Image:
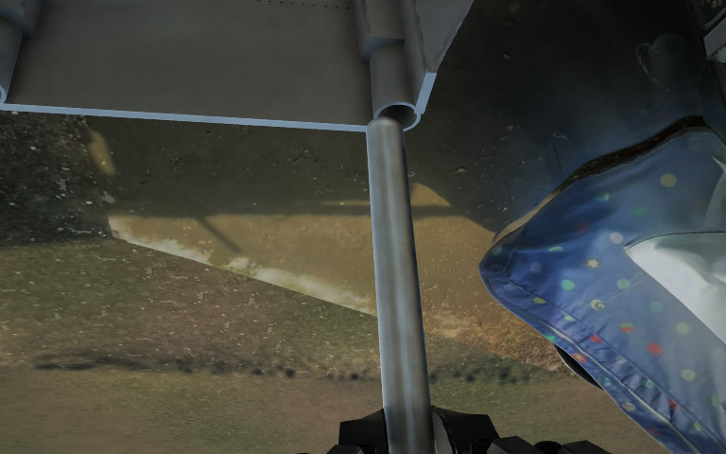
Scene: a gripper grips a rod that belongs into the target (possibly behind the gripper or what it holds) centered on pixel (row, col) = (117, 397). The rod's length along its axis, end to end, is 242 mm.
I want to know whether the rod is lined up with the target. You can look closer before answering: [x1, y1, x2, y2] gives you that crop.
[290, 90, 510, 310]
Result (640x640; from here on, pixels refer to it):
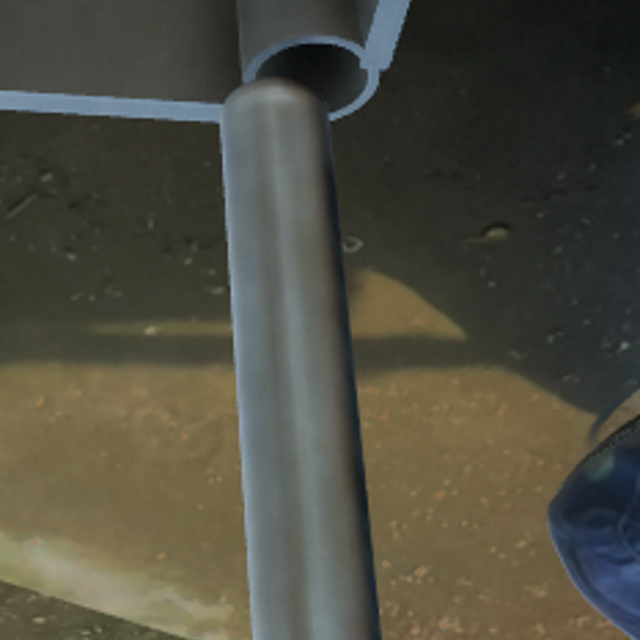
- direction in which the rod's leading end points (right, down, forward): [-0.04, -0.81, 0.59]
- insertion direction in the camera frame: [-0.04, -0.85, 0.53]
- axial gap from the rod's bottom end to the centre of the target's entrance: 6.9 mm
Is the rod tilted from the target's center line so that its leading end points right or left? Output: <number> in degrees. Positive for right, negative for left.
0
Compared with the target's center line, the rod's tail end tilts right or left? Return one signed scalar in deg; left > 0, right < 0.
0
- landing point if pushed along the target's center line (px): (271, 73)
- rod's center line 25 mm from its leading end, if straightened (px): (286, 269)
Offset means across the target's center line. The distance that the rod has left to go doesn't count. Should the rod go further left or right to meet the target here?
right
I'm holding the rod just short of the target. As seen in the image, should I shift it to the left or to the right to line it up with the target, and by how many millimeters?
To the right, 5.2 mm
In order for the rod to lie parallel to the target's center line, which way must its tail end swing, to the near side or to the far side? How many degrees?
4° to the far side
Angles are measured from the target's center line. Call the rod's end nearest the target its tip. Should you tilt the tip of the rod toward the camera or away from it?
toward
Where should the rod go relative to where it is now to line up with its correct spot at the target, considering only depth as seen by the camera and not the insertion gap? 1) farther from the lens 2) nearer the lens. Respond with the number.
1
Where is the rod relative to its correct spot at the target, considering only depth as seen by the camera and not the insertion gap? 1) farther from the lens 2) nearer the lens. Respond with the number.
2
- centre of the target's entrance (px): (311, 81)
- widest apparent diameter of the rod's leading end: 109 px
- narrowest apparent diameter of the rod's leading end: 75 px
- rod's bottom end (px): (274, 113)
